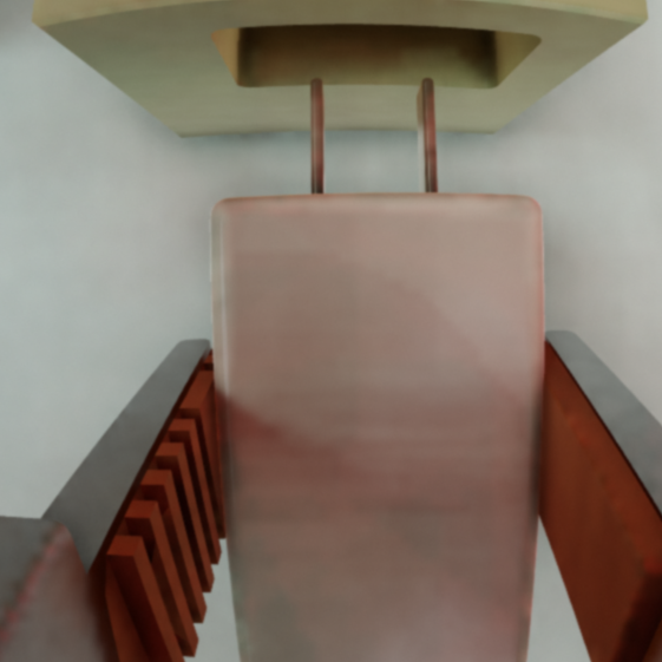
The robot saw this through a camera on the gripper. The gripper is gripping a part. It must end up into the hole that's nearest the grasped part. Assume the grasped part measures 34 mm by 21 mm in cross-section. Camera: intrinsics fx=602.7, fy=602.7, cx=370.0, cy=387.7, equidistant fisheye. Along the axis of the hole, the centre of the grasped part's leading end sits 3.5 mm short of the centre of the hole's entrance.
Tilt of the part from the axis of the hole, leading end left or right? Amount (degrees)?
1° left
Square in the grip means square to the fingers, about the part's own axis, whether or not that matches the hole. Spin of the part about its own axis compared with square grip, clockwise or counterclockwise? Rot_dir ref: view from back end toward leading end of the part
Clockwise
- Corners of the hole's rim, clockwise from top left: [207, 30], [547, 36], [494, 89], [239, 88]
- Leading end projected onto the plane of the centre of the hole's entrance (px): [371, 58]
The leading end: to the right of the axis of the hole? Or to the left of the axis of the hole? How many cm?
0.03 cm left
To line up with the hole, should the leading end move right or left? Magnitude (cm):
0.03 cm right
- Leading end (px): [371, 85]
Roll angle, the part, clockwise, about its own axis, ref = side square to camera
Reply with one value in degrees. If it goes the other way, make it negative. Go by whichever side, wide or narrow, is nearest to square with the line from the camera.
+3
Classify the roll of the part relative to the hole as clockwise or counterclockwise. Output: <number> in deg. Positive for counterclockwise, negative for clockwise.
+1
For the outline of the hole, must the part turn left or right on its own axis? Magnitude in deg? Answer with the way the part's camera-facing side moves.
1° right
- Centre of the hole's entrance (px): [373, 58]
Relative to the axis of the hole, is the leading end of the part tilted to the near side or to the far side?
Far side
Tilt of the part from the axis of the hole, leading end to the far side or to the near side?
Far side
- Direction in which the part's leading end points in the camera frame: [-0.02, -0.99, -0.13]
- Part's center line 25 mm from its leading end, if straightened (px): [373, 293]
